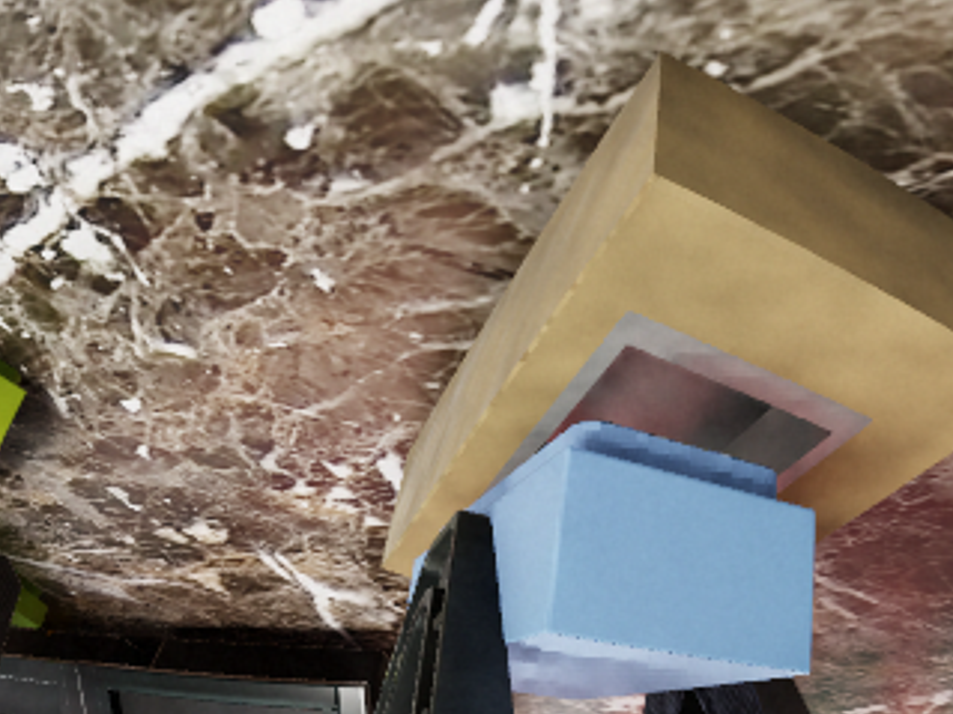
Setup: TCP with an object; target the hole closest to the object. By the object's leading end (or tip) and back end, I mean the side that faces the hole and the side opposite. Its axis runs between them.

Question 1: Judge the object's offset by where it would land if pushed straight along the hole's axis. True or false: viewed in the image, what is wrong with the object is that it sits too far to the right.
False
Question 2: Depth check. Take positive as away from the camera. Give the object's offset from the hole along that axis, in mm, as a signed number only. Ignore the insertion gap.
-17.9
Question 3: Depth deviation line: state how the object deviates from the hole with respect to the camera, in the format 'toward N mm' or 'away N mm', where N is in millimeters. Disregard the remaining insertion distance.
toward 17.9 mm
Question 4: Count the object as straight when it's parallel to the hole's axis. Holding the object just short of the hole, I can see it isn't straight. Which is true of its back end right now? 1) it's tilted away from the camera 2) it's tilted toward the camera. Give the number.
1
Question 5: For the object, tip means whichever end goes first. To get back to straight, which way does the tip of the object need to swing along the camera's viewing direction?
Away from the camera
